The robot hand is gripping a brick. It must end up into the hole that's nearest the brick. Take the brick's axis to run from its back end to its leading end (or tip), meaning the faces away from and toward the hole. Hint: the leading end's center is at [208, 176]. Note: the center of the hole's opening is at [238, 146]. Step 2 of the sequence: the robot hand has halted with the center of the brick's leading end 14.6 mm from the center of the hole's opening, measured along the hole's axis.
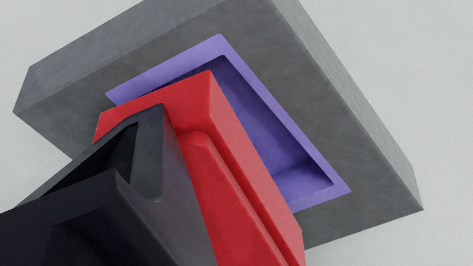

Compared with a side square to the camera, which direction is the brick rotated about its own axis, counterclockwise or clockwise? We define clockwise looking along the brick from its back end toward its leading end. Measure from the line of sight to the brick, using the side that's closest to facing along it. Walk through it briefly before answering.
Across its leading end, its midline runs from [159, 193] to [260, 157]
Square to the camera, that would run from [152, 174] to [264, 177]
So it's rolled about 27° counterclockwise
Final answer: counterclockwise

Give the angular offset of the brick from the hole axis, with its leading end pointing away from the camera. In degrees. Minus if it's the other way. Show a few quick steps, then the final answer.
If it were straight, the brick would be seen about 51° from end-on
It's seen about 42° from end-on
Its back end leans 51 - 42 = 9° towards the camera, so its leading end points away from the camera
Final answer: 9

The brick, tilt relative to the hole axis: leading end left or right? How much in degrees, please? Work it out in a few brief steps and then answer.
Leading end at [208, 176]
10 mm back along its center line: [208, 201]
If it were straight, that would be at [207, 204]
The difference has a component of 0.7 px right
At about 3.74 px/mm, that's 0.7 / 3.74 = 0.2 mm
Its back end leans asin(0.2 / 10) = 1° that way, so its leading end points left
Final answer: left, 1°

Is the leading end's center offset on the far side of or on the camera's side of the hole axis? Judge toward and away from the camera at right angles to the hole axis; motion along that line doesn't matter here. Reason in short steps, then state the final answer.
Leading end at [208, 176], hole at [238, 146]
Gap along the axis ≈ 14.6 mm
Pushed straight in, it lands at [210, 137]
Its miss has a component of 8.1 px towards the camera
Scale that way ≈ 2.26 px/mm
Offset = 8.1 / 2.26 = 3.6 mm
Final answer: camera's side

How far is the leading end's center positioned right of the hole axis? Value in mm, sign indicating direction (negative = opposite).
-8.3

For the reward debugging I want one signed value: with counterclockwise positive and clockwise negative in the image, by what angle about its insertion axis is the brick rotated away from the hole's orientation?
-8°
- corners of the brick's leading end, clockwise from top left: [99, 112], [209, 68], [302, 230], [208, 260]
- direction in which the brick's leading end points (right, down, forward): [-0.02, -0.59, 0.81]
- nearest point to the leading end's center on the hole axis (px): [238, 184]
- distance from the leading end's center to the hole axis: 9.1 mm
